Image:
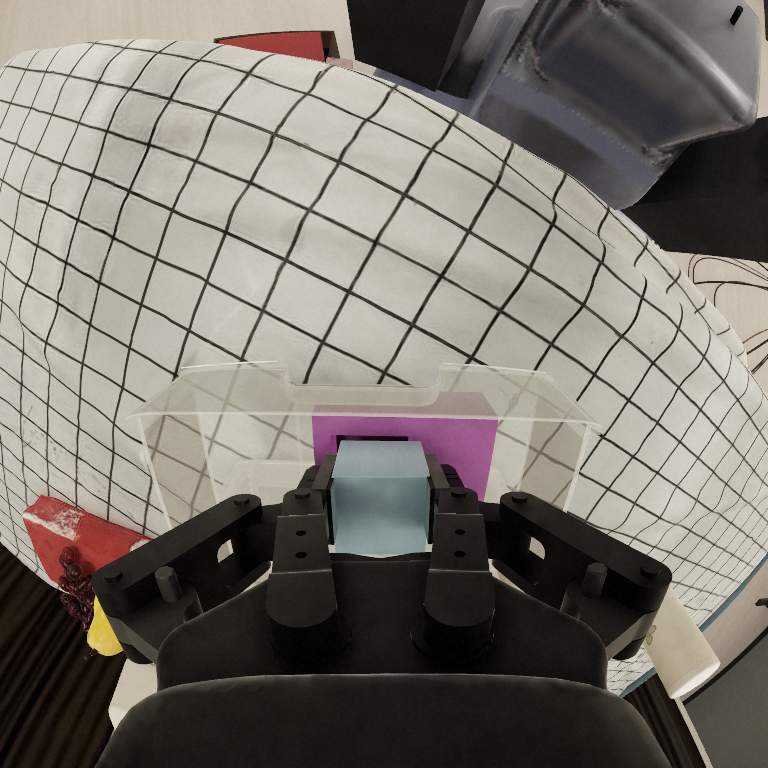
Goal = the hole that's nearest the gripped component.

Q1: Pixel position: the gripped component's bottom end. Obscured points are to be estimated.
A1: [380, 476]
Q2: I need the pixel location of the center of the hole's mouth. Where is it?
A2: [371, 470]
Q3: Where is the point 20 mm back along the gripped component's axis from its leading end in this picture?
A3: [380, 498]
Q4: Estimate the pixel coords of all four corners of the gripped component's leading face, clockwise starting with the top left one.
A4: [340, 440], [420, 440], [417, 508], [343, 508]
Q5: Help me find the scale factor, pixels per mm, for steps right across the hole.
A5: 2.2
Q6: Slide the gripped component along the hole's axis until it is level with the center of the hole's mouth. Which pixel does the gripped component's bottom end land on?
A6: [380, 470]
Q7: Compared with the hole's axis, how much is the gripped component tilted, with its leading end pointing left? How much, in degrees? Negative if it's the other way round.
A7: 0.2
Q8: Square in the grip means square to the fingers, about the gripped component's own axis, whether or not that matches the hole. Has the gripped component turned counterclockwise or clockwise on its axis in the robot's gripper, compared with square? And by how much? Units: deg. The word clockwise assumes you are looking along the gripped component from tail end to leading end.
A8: clockwise, 1.0 deg
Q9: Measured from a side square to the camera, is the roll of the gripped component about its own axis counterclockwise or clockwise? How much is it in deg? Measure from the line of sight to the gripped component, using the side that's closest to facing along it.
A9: clockwise, 0.9 deg
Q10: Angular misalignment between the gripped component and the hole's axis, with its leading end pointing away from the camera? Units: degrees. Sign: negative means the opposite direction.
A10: 6.5
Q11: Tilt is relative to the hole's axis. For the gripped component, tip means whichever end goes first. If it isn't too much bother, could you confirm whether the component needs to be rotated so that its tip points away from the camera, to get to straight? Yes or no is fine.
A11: No
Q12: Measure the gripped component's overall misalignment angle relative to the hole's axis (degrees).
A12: 6.5 deg
